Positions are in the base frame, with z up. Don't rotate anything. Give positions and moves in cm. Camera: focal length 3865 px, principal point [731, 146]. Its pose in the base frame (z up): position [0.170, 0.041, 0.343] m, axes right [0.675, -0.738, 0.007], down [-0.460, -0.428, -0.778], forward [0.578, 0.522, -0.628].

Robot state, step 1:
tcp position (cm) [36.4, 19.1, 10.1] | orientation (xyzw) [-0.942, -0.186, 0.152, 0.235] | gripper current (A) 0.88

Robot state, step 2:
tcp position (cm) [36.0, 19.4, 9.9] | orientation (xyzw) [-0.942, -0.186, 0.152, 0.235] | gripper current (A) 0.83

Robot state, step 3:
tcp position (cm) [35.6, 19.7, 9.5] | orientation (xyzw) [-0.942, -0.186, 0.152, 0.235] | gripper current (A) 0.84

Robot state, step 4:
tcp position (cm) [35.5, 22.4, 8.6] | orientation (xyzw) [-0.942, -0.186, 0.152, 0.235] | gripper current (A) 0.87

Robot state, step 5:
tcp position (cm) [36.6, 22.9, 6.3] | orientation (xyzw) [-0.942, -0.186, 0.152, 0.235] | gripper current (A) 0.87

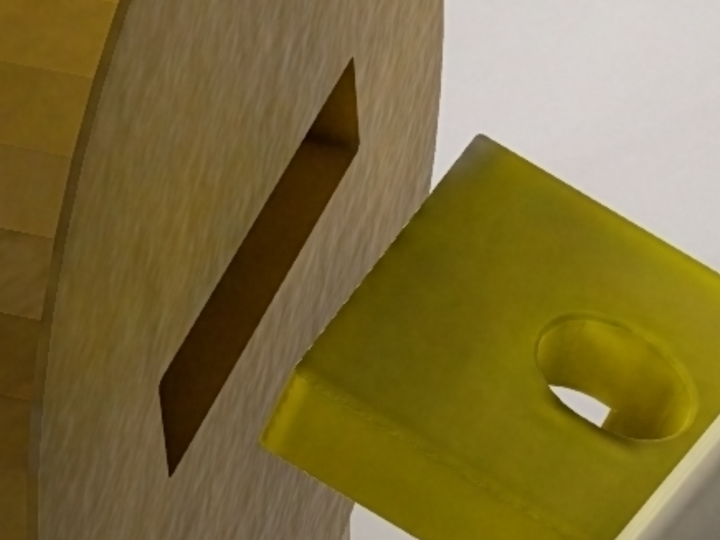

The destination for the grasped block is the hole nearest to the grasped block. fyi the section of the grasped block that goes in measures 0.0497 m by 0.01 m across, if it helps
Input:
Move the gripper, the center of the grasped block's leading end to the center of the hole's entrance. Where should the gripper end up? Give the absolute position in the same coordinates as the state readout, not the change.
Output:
[36.1, 23.9, 6.3]
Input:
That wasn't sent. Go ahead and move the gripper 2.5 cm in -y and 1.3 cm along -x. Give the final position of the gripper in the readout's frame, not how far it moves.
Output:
[35.3, 20.4, 6.3]
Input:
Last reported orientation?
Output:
[-0.942, -0.186, 0.152, 0.235]
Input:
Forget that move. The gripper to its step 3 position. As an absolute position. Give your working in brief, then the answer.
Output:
Now at [36.6, 22.9, 6.3]
Move by [-1.0, -3.2, 3.2]
x: 36.6 - 1.0 = 35.6
y: 22.9 - 3.2 = 19.7
z: 6.3 + 3.2 = 9.5
Answer: [35.6, 19.7, 9.5]
